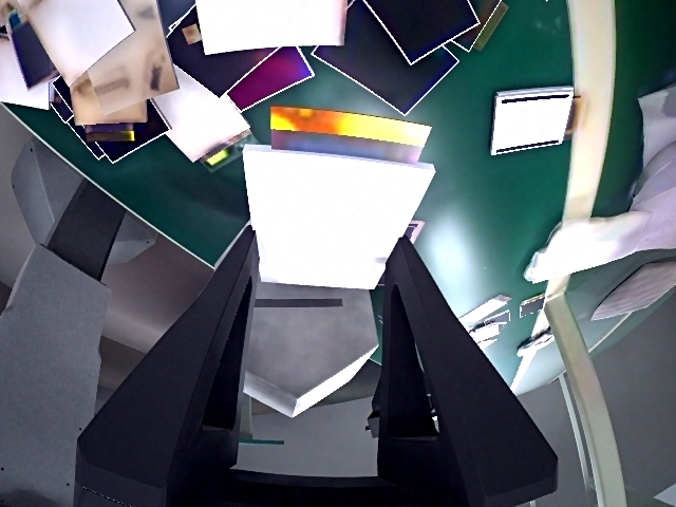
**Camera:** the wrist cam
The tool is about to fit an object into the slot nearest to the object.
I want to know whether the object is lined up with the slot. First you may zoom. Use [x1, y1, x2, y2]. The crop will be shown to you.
[190, 20, 570, 400]
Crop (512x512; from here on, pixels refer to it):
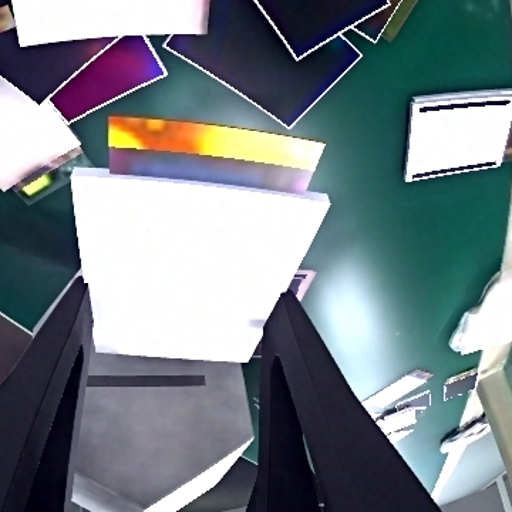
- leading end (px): [172, 354]
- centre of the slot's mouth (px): [137, 381]
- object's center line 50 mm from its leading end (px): [196, 235]
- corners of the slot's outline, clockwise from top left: [68, 375], [204, 374], [205, 385], [67, 386]
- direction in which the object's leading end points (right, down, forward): [-0.14, 0.52, 0.84]
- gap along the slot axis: 20.5 mm
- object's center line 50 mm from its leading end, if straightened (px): [203, 219]
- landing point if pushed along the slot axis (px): [165, 386]
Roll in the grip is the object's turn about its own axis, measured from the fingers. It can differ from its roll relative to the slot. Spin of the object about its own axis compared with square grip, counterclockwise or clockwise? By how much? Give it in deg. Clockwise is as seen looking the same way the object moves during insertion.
counterclockwise, 1 deg
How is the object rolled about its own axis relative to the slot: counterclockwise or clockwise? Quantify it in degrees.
clockwise, 6 deg
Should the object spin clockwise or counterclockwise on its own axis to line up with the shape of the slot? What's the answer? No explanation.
counterclockwise
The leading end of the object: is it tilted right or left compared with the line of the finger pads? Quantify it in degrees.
0 deg
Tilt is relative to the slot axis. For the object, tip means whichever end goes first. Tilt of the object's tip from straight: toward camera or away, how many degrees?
Away, 6°
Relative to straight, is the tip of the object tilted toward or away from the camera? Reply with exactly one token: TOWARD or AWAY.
AWAY
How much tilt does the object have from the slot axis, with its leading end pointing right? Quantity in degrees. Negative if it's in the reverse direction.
1
